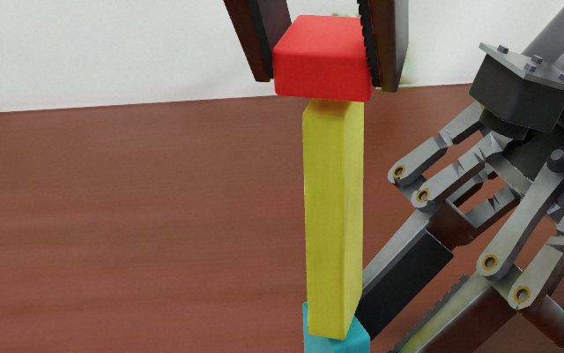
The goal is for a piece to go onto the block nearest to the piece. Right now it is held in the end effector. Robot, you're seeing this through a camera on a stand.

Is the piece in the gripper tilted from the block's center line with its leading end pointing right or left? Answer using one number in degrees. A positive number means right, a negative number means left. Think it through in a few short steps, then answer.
Leading end at (333, 79)
10 mm back along its center line: (331, 49)
If it were straight, that would be at (332, 49)
The difference has a component of 0.6 px left
At about 3.29 px/mm, that's 0.6 / 3.29 = 0.2 mm
Its tail end leans asin(0.2 / 10) = 1° that way, so its leading end points right
Final answer: +1
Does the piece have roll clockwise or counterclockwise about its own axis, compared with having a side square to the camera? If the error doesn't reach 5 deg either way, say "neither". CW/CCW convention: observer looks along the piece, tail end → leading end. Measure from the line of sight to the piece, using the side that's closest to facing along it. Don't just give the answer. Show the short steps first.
Across its leading end, its midline runs from (287, 76) to (380, 82)
Square to the camera, that would run from (285, 81) to (381, 77)
So it's rolled about 16° clockwise
Final answer: Clockwise
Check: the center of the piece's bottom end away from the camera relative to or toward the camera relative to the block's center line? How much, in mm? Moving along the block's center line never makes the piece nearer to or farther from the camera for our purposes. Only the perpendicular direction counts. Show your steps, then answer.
Leading end at (333, 79), block at (334, 95)
Gap along the axis ≈ 6.7 mm
Pushed straight on, it lands at (333, 98)
Its miss has a component of 3.7 px toward the camera
Scale that way ≈ 1.46 px/mm
Offset = 3.7 / 1.46 = 2.5 mm
Final answer: 2.5 mm toward
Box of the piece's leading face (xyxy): [273, 56, 390, 104]
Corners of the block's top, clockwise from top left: (324, 74), (364, 77), (344, 117), (301, 113)
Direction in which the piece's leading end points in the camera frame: [0.06, 0.86, 0.51]
